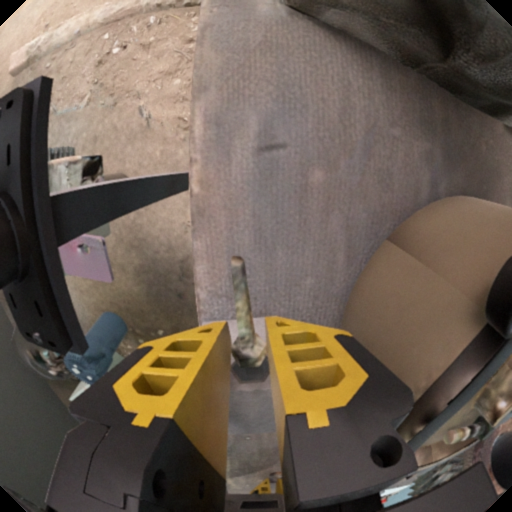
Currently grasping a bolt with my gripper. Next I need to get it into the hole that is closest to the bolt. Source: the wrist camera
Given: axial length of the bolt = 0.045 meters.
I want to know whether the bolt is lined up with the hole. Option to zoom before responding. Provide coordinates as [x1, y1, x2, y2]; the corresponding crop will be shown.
[130, 190, 400, 460]
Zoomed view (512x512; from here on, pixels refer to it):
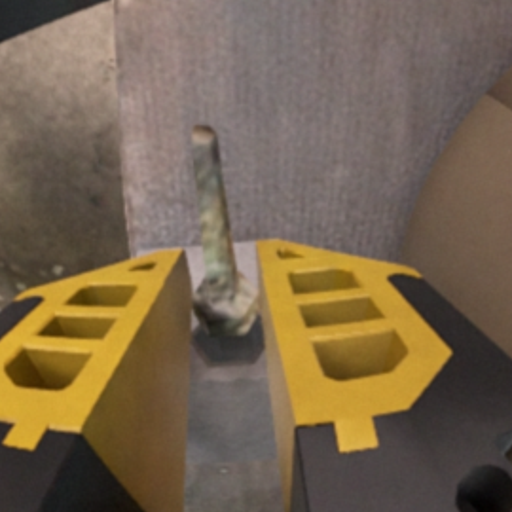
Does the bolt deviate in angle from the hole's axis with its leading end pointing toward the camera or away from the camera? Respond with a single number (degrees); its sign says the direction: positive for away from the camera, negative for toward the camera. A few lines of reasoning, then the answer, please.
If it were straight, the bolt would be seen about 45° from end-on
It's seen about 39° from end-on
Its rear end leans 45 - 39 = 6° toward the camera, so its leading end points away from the camera
So: +6
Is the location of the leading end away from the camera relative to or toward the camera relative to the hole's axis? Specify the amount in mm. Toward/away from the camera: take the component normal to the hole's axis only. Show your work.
Leading end at (227, 312), hole at (230, 335)
Gap along the axis ≈ 15.8 mm
Pushed straight in, it lands at (234, 355)
Its miss has a component of 20.7 px toward the camera
Scale that way ≈ 2.9 px/mm
Offset = 20.7 / 2.9 = 7.1 mm
So: toward, 7.1 mm
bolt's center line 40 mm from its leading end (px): (197, 163)
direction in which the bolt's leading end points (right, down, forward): [0.11, 0.88, 0.47]
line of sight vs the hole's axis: 42°
